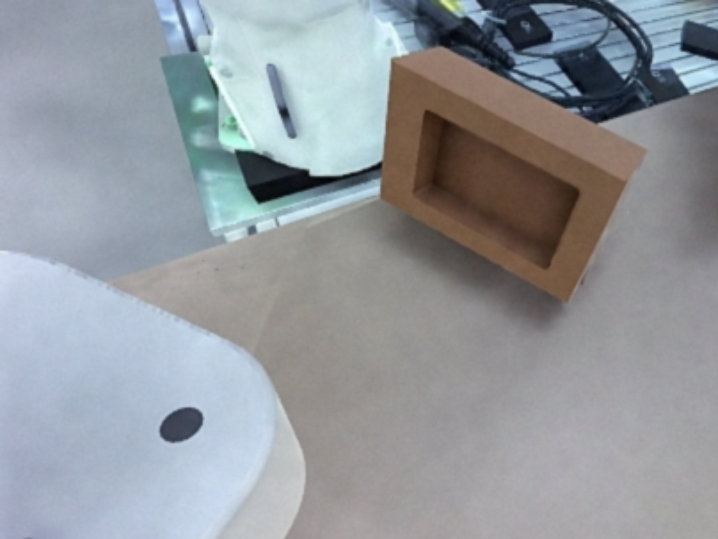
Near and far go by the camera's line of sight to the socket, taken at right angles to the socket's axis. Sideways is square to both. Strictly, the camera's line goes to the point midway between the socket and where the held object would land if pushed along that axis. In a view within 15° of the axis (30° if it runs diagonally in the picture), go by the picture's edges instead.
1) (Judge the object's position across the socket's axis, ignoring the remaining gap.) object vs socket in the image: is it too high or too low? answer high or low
high
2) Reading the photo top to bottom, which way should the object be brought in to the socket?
Toward the bottom
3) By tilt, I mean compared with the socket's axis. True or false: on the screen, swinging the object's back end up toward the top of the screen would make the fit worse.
False
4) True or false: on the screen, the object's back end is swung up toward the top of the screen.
False
